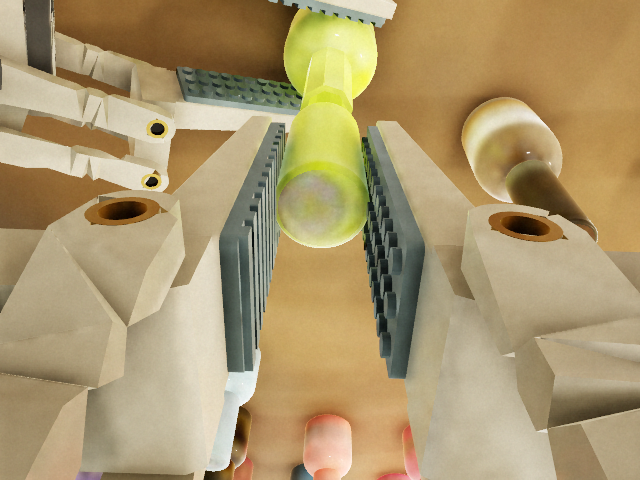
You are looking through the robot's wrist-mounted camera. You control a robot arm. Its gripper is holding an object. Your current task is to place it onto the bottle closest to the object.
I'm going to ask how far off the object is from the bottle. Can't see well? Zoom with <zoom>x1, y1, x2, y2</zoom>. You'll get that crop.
<zoom>220, 50, 470, 300</zoom>
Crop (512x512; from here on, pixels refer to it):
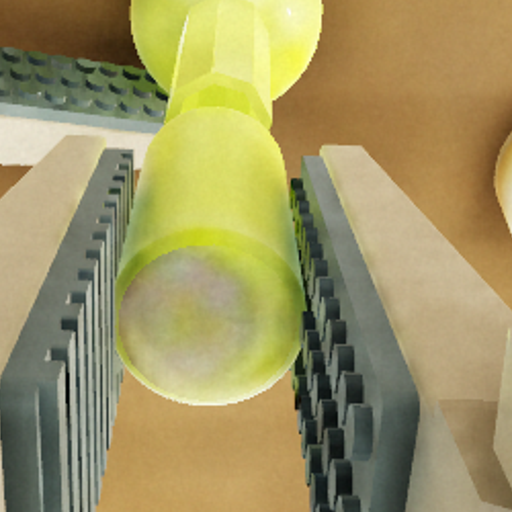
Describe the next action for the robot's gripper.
Tilt the object's back end 4° further from the camera, pivoting on its leading end. Move the object 4.1 mm nearer to the camera. Then slide it straight on.
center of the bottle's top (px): [217, 124]
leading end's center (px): [213, 175]
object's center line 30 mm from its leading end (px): [208, 291]
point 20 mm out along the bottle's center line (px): [212, 198]
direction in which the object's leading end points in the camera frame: [0.02, -0.54, 0.84]
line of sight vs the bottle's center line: 22°
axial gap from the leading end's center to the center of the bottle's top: 5.2 mm
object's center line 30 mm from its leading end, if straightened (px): [204, 311]
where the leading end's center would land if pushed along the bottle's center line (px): [214, 157]
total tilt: 4°
